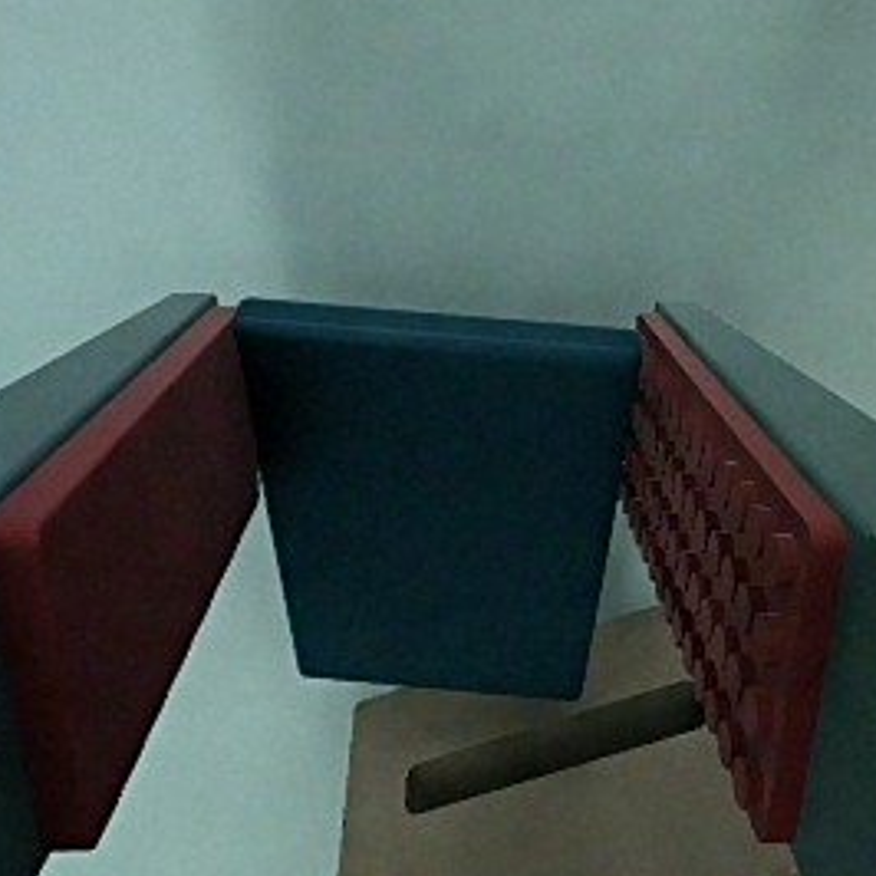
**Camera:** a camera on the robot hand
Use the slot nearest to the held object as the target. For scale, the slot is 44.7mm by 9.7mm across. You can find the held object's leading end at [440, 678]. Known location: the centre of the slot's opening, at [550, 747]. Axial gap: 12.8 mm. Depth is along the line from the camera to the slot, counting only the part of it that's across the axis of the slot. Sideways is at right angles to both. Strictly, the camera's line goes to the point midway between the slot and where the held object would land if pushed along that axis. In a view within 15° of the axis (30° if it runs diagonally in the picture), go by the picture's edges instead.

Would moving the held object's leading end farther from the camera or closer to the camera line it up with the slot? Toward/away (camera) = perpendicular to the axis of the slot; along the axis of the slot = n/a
Closer
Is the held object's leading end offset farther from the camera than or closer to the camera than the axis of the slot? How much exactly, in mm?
9.5 mm farther
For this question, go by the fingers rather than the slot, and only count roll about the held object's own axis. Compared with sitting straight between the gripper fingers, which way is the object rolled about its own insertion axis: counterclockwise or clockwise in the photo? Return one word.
clockwise
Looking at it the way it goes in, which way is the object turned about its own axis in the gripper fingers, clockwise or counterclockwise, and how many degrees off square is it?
6° clockwise
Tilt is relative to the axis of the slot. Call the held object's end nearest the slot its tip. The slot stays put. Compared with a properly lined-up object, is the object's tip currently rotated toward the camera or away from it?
The tip is rotated 22° away from the camera.
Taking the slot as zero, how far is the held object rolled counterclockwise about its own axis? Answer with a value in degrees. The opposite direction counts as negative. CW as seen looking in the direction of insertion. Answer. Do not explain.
-10
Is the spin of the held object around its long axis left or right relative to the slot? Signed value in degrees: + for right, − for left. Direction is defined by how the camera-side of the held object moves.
-10
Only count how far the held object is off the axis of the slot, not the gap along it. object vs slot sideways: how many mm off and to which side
9.0 mm, left
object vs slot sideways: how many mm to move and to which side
9.0 mm, right
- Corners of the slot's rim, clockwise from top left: [406, 766], [695, 676], [710, 725], [404, 818]
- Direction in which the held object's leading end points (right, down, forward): [-0.04, 0.67, 0.74]
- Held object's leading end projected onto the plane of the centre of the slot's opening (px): [474, 737]
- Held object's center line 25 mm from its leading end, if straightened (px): [365, 545]
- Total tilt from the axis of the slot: 27°
